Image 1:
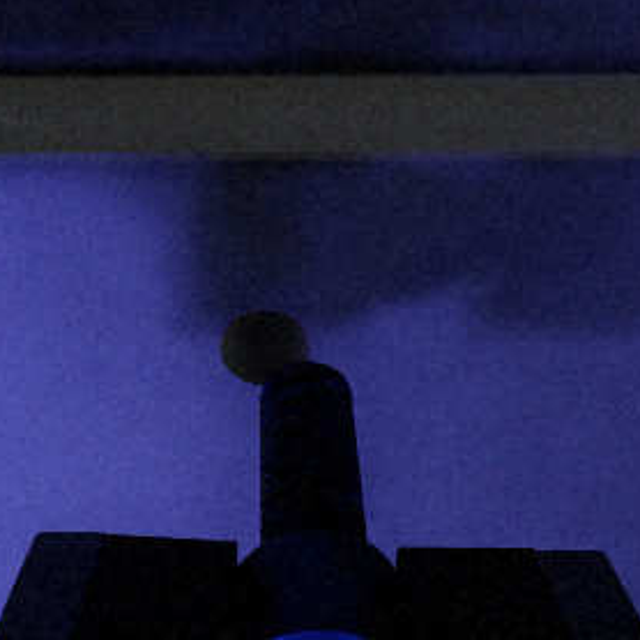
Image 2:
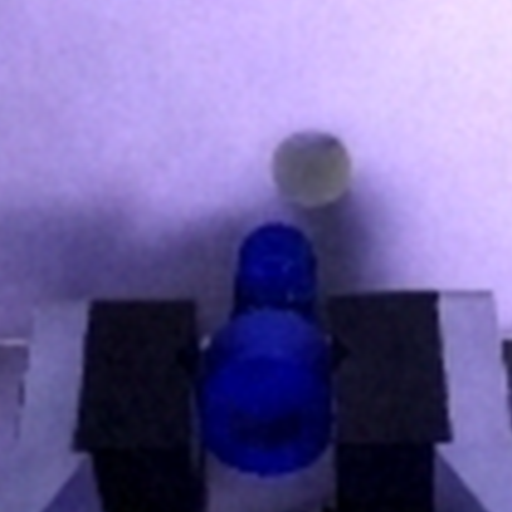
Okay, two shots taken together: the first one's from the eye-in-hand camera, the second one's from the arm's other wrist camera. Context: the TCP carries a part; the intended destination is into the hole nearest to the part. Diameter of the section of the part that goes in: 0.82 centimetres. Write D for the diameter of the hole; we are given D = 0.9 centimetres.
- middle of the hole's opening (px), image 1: (265, 349)
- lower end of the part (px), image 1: (305, 393)
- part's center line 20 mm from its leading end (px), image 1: (313, 593)
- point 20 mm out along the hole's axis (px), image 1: (269, 513)
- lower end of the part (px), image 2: (277, 257)
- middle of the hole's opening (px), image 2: (311, 168)
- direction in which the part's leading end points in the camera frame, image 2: [0.05, -0.39, 0.92]
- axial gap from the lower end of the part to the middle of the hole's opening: 11.5 mm
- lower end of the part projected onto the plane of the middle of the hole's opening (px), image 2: (282, 207)
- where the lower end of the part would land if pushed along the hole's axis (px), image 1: (299, 310)
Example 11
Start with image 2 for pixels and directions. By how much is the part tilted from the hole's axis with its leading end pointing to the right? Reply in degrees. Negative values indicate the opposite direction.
-1
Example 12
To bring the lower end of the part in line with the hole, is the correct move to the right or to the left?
right
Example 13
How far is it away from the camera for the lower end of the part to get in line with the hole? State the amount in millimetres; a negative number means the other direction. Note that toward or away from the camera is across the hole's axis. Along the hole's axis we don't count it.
-5.1
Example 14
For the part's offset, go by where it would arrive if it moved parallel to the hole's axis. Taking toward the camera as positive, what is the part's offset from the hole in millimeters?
-5.1 mm
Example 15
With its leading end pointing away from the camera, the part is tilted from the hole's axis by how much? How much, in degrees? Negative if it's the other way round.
0
